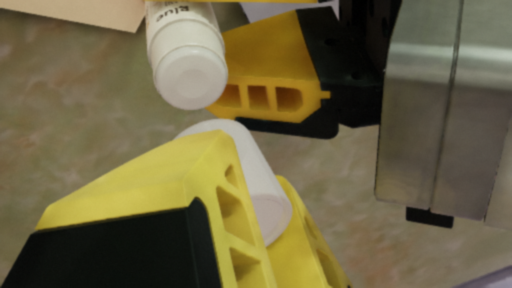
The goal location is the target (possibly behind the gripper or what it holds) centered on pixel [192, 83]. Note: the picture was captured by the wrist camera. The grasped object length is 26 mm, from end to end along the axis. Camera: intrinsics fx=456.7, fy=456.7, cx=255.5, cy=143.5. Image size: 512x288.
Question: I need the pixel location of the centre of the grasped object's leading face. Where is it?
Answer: (208, 154)

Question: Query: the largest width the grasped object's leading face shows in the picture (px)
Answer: 95 px

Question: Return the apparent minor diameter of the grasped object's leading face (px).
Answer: 62 px

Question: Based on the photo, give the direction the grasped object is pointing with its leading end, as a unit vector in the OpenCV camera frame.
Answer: [-0.38, -0.67, 0.63]

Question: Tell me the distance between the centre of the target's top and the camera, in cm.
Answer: 13.7 cm

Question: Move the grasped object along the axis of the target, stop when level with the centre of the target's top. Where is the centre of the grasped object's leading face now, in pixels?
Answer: (200, 108)

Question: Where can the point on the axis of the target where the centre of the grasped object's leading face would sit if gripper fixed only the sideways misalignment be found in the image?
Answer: (199, 128)

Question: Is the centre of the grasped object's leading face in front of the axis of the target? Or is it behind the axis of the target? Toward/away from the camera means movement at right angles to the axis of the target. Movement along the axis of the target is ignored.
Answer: Behind

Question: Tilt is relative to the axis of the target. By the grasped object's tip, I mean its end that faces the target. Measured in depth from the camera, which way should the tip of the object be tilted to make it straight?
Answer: Away from the camera

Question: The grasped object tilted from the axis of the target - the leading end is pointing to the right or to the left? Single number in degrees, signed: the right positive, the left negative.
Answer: -11.0

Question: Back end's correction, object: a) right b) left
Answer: b
